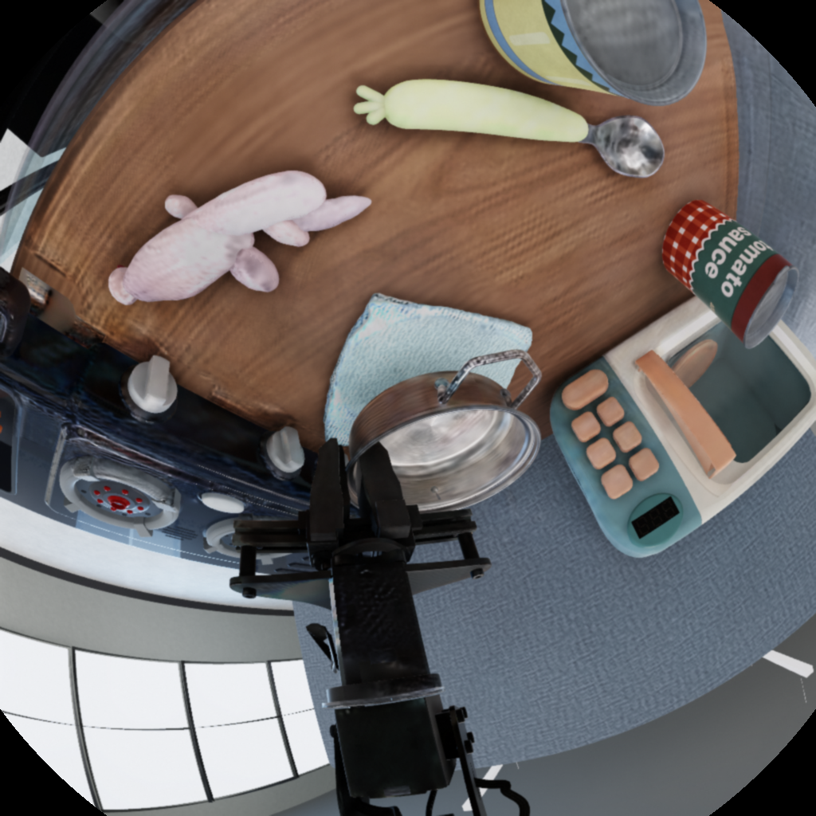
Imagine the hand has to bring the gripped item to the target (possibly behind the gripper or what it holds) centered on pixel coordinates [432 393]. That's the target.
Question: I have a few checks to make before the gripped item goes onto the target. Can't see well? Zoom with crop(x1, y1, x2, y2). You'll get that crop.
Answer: crop(170, 70, 670, 570)
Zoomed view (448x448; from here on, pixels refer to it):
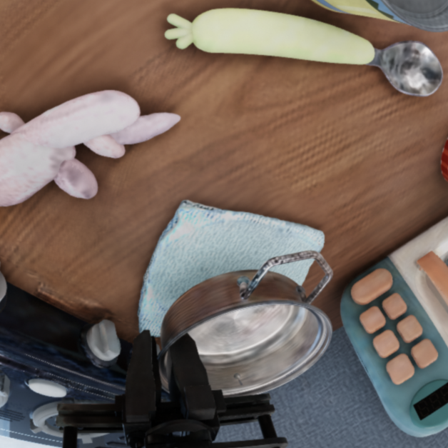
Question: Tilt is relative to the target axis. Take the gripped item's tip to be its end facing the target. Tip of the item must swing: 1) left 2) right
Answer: 1
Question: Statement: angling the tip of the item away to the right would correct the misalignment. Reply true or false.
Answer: false
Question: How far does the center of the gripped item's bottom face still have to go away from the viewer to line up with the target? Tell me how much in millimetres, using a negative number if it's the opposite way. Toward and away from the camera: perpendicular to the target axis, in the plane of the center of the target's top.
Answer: +17
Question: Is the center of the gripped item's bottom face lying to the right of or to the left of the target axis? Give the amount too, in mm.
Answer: 7 mm left
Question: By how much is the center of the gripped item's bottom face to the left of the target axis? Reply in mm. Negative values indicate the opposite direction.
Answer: +7
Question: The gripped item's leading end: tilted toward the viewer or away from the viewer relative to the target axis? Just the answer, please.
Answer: Away
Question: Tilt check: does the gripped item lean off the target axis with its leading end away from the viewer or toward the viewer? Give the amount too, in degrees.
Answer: 2 degrees away
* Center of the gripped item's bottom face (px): [233, 318]
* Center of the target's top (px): [234, 290]
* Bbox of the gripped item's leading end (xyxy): [165, 268, 297, 355]
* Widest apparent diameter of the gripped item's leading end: 136 px
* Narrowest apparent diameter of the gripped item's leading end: 81 px
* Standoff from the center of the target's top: 33 mm
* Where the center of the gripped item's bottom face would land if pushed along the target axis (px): [219, 279]
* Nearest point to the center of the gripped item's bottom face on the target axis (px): [249, 327]
